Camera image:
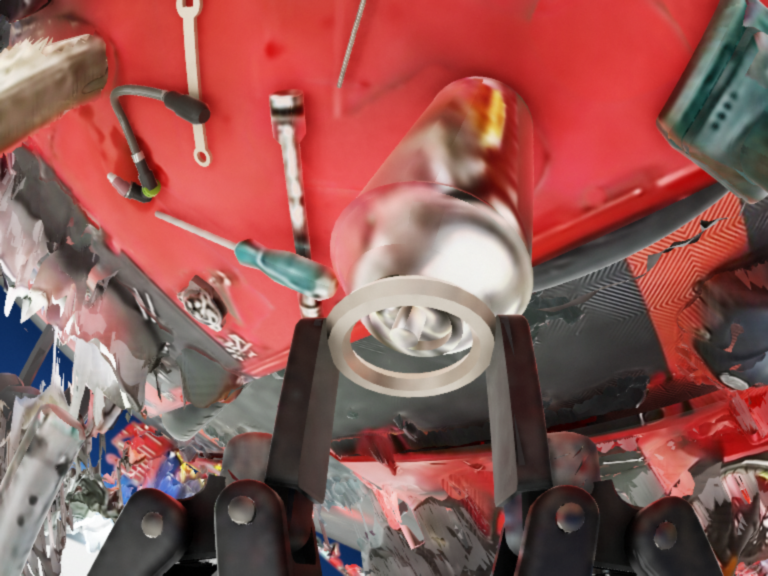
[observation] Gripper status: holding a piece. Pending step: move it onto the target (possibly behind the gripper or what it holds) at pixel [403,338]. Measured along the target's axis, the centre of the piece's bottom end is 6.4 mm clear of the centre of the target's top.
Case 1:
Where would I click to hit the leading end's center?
(411, 335)
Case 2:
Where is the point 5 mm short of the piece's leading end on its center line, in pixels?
(411, 352)
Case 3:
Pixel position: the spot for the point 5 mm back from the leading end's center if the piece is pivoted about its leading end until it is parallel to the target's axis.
(405, 351)
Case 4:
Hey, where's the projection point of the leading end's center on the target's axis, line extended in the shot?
(396, 356)
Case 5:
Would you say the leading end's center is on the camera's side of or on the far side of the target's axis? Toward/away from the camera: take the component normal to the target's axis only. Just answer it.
camera's side
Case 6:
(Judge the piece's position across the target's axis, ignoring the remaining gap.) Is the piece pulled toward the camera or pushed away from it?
pulled
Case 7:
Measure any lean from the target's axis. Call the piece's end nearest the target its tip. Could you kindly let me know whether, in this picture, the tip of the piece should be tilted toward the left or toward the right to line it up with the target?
The tip should be tilted toward the right.
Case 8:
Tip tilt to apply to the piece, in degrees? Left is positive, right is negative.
-14.6°
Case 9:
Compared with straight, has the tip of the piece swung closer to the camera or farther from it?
farther
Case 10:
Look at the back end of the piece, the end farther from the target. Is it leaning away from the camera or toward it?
Toward it
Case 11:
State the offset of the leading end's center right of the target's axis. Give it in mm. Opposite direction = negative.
2
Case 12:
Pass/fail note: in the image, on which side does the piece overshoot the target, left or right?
Right
